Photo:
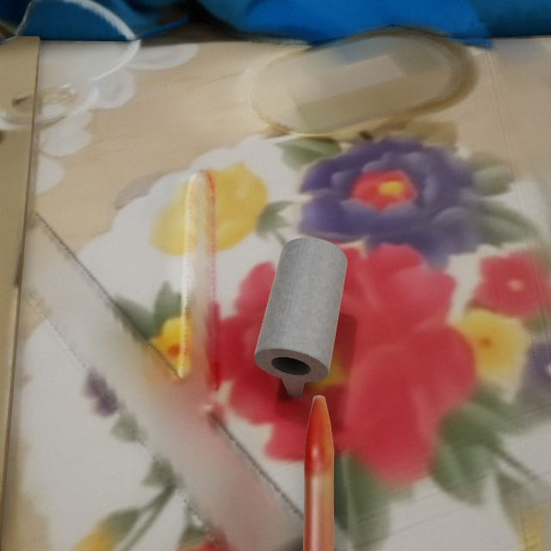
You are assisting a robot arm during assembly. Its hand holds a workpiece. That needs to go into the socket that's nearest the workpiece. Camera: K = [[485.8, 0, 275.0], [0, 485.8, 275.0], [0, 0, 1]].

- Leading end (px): [319, 397]
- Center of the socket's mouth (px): [290, 366]
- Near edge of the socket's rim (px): [291, 358]
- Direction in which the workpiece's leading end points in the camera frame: [0.06, -0.81, 0.58]
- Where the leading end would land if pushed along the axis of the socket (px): [323, 375]
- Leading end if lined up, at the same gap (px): [286, 387]
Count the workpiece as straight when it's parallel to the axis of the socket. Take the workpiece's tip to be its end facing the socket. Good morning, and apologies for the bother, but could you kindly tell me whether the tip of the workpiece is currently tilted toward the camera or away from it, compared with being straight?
Away
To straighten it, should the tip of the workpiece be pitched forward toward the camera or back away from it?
The tip should be pitched forward toward the camera.
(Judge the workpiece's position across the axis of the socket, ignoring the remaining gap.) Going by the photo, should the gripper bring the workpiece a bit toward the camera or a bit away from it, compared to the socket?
A bit toward the camera, 2 mm.
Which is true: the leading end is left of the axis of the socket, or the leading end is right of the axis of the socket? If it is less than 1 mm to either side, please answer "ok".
Right
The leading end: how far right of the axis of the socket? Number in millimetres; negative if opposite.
+13
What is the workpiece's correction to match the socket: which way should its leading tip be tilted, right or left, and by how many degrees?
Right, 9 degrees
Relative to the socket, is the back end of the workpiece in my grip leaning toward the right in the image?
Yes
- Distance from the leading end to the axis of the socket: 13 mm
